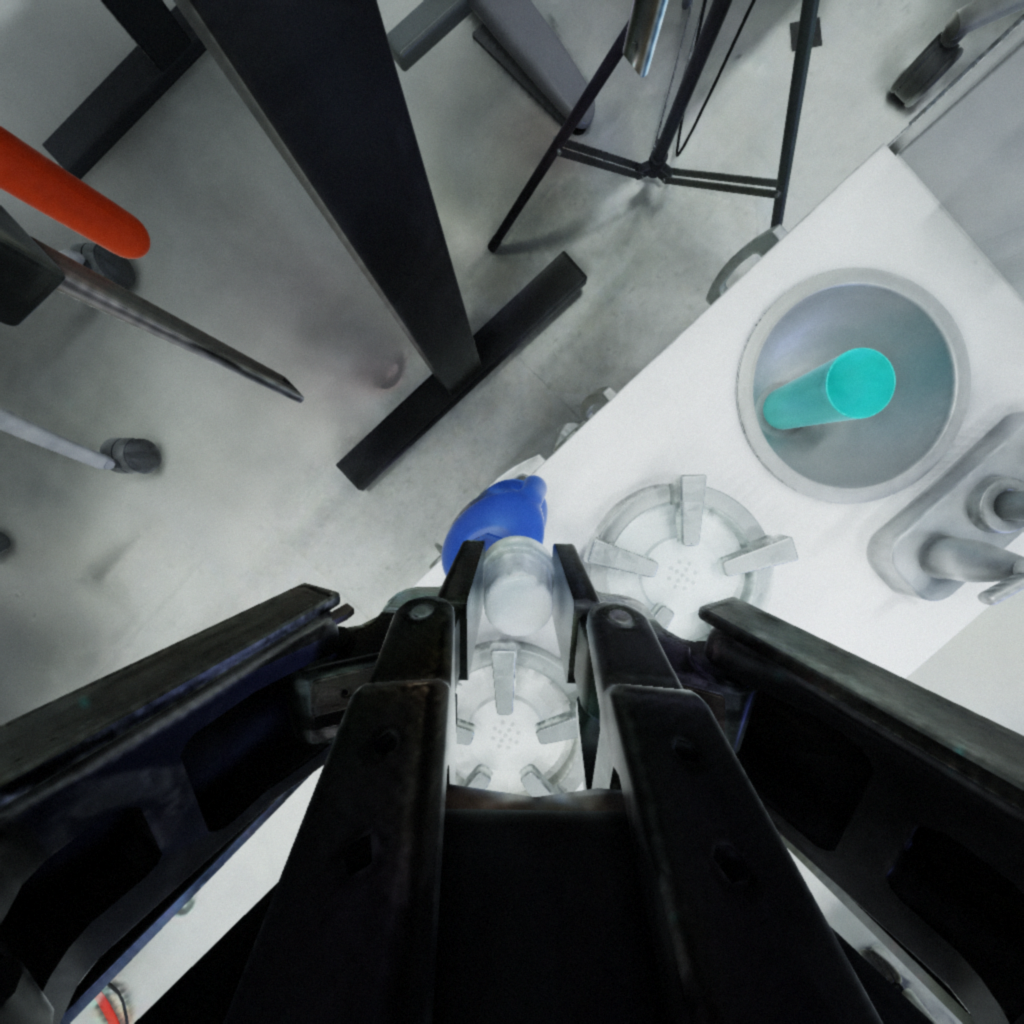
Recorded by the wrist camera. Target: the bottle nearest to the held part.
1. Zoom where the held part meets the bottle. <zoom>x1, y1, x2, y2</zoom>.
<zoom>410, 480, 610, 680</zoom>
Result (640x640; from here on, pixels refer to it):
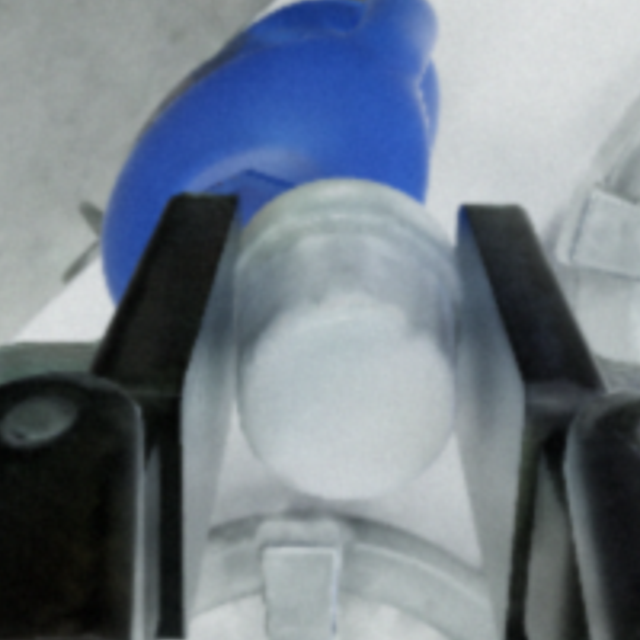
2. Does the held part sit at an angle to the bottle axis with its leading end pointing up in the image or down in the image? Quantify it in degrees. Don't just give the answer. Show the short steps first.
Leading end at x=343, y=284
20 mm back along its center line: x=347, y=386
If it were straight, that would be at x=346, y=334
The difference has a component of 54.6 px down in the image
At about 11.31 px/mm, that's 54.6 / 11.31 = 4.8 mm
Its rear end leans asin(4.8 / 20) = 14° that way, so its leading end points up in the image
So: Up, 14°
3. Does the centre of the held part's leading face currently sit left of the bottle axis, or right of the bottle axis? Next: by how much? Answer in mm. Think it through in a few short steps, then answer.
Leading end at x=343, y=284, bottle at x=249, y=251
Gap along the axis ≈ 22.4 mm
Pushed straight on, it lands at x=341, y=246
Its miss has a component of 91.8 px right
Scale that way ≈ 7.91 px/mm
Offset = 91.8 / 7.91 = 11.6 mm
So: Right, 11.6 mm
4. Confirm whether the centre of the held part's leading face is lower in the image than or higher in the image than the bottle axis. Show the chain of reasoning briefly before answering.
Leading end at x=343, y=284, bottle at x=249, y=251
Gap along the axis ≈ 22.4 mm
Pushed straight on, it lands at x=341, y=246
Its miss has a component of 5.5 px up in the image
Scale that way ≈ 7.85 px/mm
Offset = 5.5 / 7.85 = 0.7 mm
So: Higher
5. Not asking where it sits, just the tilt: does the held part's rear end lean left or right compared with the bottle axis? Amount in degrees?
0°
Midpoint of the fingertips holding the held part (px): x=345, y=286
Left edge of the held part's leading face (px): x=226, y=284
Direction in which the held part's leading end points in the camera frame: [0.00, -0.29, 0.96]
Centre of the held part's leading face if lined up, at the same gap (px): x=233, y=291
